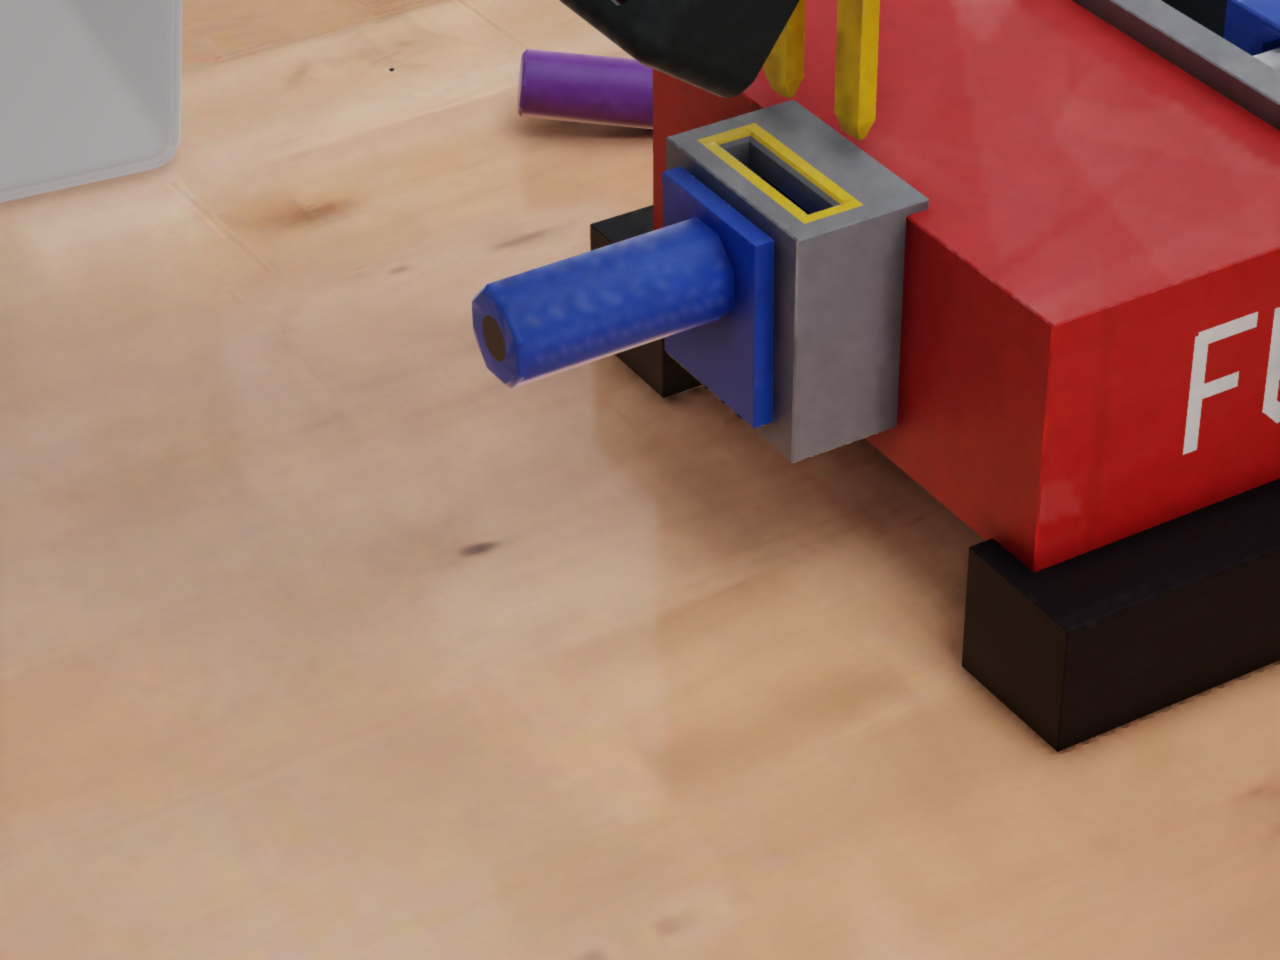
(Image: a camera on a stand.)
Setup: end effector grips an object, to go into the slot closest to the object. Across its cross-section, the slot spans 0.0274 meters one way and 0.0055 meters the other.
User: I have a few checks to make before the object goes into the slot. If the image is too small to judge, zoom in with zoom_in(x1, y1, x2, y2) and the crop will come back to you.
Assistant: zoom_in(660, 0, 970, 310)
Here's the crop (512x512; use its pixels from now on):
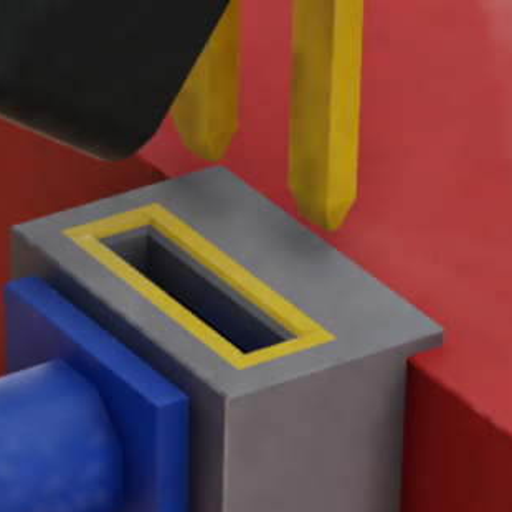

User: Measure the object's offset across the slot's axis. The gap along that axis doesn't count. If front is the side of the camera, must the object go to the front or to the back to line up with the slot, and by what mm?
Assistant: To the front, 15 mm.

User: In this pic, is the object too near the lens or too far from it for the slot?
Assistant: Too far

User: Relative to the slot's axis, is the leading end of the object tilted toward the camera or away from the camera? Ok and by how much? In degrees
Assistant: 0°

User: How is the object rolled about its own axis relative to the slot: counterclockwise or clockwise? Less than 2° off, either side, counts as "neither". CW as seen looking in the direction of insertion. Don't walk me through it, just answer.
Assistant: Counterclockwise

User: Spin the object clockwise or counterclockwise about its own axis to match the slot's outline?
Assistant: Clockwise

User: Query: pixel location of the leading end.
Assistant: (261, 188)

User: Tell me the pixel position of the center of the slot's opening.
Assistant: (196, 284)

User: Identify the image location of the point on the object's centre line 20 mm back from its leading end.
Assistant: (265, 18)

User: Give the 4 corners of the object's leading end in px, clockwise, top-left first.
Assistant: (178, 148), (196, 142), (346, 229), (328, 236)

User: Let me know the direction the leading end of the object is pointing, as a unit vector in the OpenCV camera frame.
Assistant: [0.01, 0.82, 0.57]

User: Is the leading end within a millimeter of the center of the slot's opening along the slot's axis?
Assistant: No

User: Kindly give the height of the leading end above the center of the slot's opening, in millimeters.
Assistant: 3 mm

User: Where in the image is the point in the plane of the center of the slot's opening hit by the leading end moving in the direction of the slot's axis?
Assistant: (260, 217)
